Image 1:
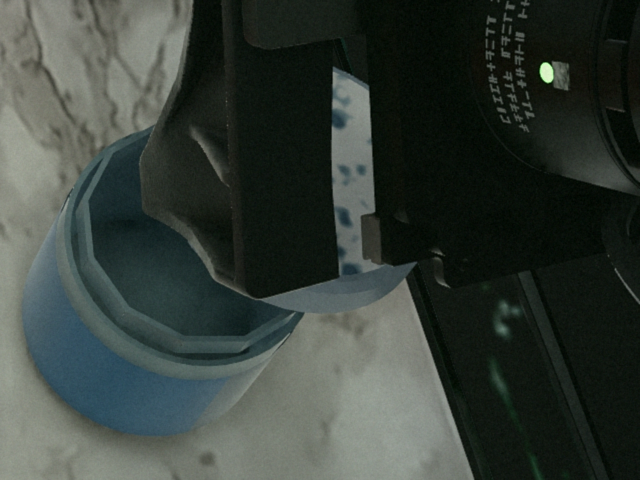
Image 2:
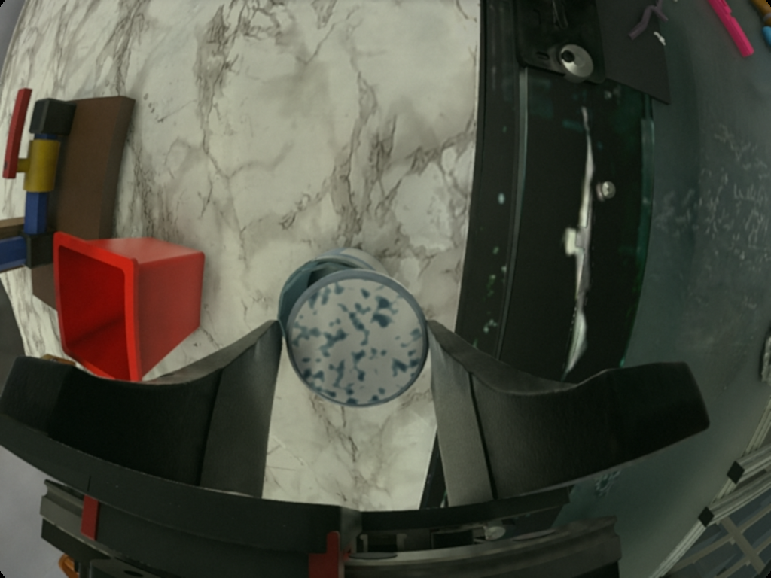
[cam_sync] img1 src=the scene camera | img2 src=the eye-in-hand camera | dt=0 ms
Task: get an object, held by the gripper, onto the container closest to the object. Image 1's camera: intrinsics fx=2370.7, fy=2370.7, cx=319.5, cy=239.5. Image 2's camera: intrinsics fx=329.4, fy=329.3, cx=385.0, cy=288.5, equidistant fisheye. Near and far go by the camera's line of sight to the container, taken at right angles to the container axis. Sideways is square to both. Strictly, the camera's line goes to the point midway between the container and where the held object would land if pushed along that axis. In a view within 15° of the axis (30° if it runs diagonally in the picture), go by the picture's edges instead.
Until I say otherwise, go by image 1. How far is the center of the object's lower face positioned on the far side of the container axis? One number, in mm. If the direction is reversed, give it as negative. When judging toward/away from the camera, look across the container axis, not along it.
12.5
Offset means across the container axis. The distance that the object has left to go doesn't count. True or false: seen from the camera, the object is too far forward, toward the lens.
False
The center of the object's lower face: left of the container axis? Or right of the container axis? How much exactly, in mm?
12.9 mm right
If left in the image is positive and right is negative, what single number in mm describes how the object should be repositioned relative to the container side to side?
+12.9 mm
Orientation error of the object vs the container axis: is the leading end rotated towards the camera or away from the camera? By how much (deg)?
8° towards
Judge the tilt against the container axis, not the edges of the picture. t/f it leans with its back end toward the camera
false
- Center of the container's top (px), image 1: (202, 229)
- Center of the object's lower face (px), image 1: (294, 191)
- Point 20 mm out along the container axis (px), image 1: (226, 193)
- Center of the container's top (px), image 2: (328, 319)
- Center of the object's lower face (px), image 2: (357, 338)
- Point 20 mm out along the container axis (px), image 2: (319, 333)
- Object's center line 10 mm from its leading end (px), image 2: (356, 344)
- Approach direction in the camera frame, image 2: [0.06, -0.23, 0.97]
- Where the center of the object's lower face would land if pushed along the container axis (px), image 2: (362, 325)
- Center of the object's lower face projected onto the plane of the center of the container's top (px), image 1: (272, 222)
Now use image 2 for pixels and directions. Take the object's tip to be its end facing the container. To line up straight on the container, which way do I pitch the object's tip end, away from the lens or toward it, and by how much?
Toward the lens, 7°
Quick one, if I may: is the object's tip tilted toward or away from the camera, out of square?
Away
